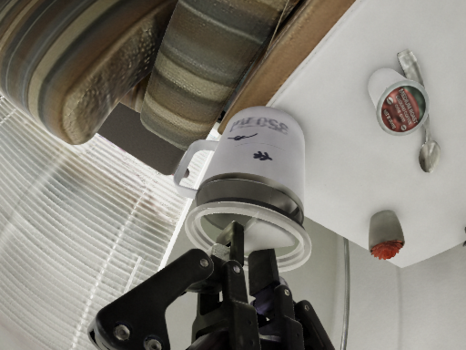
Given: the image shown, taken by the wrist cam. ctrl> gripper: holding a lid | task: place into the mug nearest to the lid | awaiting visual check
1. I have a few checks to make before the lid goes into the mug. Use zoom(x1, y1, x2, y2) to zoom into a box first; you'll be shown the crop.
zoom(110, 100, 340, 330)
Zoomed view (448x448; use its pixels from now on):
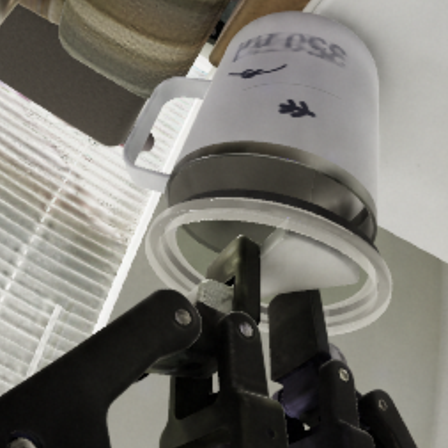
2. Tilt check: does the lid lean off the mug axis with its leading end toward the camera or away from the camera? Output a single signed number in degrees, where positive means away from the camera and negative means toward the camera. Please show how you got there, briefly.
Leading end at (269, 263)
10 mm back along its center line: (262, 286)
If it were straight, that would be at (263, 287)
The difference has a component of 0.8 px toward the camera
At about 0.98 px/mm, that's 0.8 / 0.98 = 0.8 mm
Its back end leans asin(0.8 / 10) = 5° that way, so its leading end points away from the camera
=> 5
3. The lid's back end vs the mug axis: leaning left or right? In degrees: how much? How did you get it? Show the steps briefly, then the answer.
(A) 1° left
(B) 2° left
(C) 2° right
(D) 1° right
Leading end at (269, 263)
10 mm back along its center line: (262, 286)
If it were straight, that would be at (263, 287)
The difference has a component of 0.9 px left
At about 2.78 px/mm, that's 0.9 / 2.78 = 0.3 mm
Its back end leans asin(0.3 / 10) = 2° that way, so its leading end points right
=> B
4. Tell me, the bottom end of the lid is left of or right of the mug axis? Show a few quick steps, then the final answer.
Leading end at (269, 263), mug at (267, 225)
Gap along the axis ≈ 18.6 mm
Pushed straight in, it lands at (278, 221)
Its miss has a component of 10.0 px right
Scale that way ≈ 2.48 px/mm
Offset = 10.0 / 2.48 = 4.0 mm
=> right
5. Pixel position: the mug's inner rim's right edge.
(368, 247)
